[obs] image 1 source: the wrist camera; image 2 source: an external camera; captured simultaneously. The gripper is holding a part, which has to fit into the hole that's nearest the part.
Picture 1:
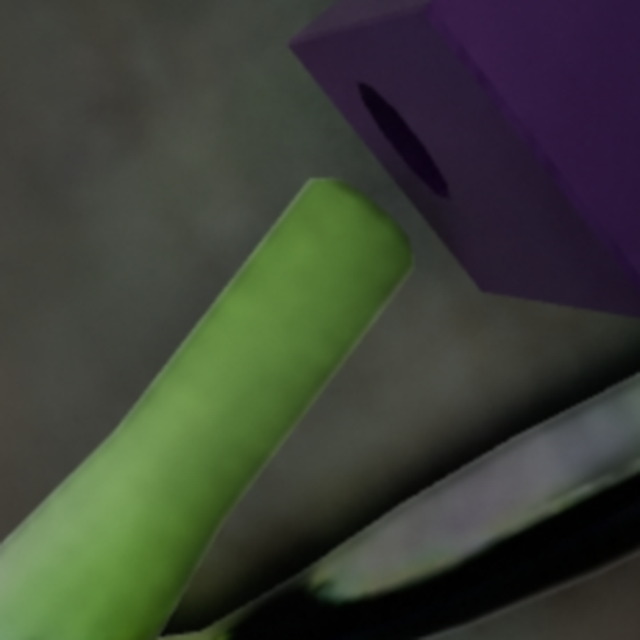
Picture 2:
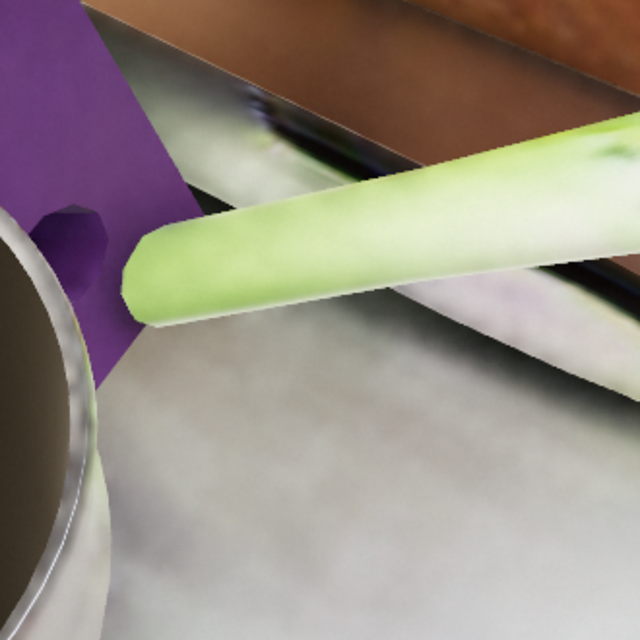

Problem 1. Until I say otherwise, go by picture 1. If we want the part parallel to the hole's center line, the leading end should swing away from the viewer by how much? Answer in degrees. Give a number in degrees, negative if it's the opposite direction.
-1
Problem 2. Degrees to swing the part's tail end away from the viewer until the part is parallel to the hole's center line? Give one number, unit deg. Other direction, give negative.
1
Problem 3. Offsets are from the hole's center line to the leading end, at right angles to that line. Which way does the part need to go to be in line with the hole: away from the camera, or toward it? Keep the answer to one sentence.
It needs to go toward the camera.
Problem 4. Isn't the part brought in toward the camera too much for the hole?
No
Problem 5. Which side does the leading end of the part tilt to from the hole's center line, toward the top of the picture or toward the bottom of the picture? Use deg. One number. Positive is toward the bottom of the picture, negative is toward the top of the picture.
-12
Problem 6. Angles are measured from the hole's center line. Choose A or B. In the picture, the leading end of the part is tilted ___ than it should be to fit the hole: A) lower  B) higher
B
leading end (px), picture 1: (376, 205)
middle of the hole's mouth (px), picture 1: (404, 141)
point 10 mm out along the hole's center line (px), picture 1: (310, 220)
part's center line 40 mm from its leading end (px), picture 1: (75, 599)
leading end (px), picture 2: (143, 279)
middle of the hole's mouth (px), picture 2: (61, 258)
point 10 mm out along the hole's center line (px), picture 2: (142, 260)
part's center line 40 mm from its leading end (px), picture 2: (564, 196)
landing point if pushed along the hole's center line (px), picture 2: (113, 278)
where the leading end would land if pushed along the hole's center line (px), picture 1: (411, 176)
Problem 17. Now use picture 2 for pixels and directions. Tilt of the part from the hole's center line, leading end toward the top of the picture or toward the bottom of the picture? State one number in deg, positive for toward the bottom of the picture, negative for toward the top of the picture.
10
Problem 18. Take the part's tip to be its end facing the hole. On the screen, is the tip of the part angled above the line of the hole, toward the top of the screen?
No
